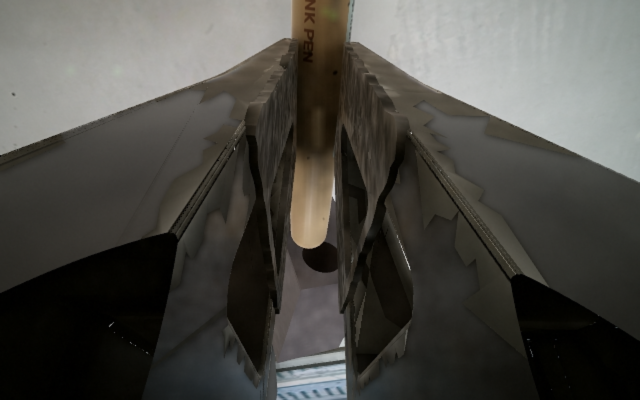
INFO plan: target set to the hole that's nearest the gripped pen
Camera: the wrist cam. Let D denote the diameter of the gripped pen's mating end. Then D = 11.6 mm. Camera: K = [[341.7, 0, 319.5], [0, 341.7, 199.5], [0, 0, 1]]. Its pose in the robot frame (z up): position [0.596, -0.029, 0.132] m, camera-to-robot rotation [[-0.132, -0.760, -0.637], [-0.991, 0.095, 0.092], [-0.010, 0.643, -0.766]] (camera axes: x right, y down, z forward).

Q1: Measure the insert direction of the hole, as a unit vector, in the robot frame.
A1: [-0.94, 0.35, 0.00]
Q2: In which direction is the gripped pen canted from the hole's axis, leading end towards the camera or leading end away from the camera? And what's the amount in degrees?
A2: 3 degrees towards
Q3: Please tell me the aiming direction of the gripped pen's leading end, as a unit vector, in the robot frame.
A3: [-0.98, 0.20, 0.08]
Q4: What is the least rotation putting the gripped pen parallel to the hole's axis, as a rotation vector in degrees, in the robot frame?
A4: [-2, -5, -9]
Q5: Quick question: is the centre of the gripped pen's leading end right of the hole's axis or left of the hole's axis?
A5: left
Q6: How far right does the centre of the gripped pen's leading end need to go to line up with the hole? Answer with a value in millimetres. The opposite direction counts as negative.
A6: 5.3
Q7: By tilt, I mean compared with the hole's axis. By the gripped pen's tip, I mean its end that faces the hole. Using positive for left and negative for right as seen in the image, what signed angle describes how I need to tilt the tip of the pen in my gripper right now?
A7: 10°
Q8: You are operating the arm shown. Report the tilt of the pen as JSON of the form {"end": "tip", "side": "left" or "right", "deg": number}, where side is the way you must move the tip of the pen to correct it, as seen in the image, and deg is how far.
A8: {"end": "tip", "side": "left", "deg": 10}
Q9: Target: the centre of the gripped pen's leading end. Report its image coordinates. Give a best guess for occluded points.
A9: (308, 242)
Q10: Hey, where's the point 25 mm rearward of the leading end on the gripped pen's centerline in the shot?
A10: (312, 169)
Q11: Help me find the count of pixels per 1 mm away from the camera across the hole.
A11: 2.5
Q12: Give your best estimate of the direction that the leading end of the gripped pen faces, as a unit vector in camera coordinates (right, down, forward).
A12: [-0.07, 0.81, 0.58]
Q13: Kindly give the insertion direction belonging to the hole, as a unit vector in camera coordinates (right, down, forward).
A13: [-0.22, 0.74, 0.63]
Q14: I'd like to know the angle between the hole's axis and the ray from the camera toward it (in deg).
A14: 42
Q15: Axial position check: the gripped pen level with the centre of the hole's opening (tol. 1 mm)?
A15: no
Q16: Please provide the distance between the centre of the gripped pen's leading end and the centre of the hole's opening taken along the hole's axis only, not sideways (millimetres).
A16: 4.3
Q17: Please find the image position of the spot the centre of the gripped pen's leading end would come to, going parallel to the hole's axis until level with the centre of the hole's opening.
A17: (305, 251)
